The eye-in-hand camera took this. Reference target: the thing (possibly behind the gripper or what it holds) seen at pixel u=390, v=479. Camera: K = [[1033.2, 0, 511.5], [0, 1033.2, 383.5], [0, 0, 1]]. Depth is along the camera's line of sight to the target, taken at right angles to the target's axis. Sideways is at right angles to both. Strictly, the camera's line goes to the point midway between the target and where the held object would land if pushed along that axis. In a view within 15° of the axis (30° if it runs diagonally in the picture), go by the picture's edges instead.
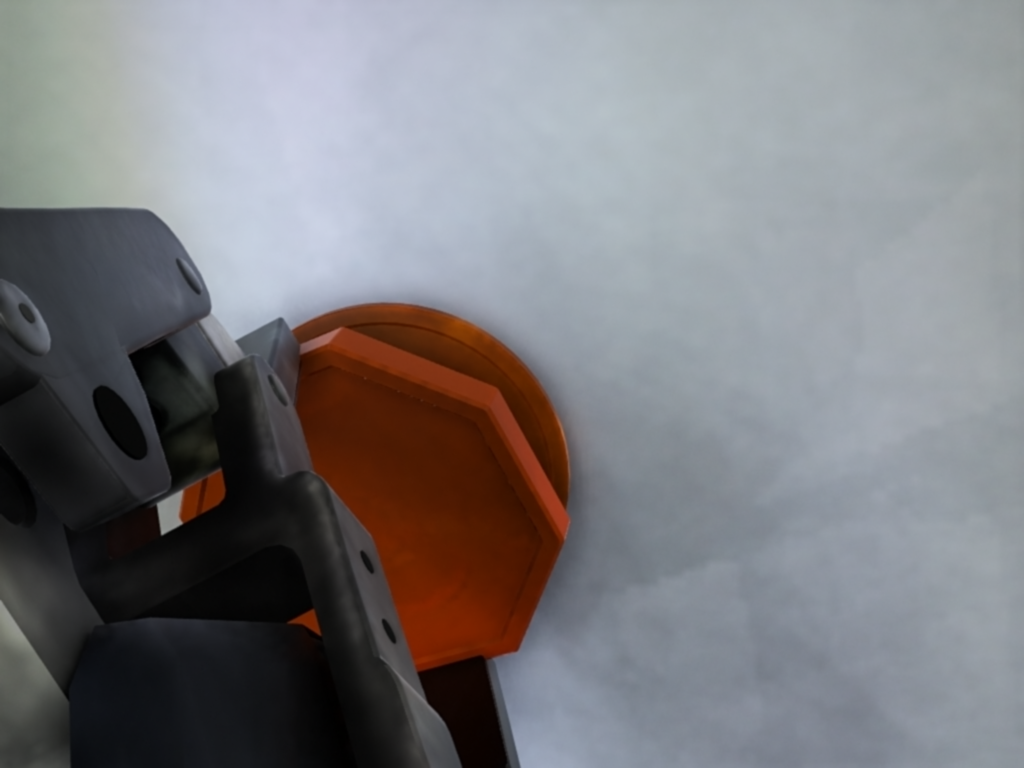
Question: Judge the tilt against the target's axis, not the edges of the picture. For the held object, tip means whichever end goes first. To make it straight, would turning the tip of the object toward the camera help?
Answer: No

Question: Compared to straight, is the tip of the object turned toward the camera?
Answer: Yes

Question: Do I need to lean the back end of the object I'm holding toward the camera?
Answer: Yes.
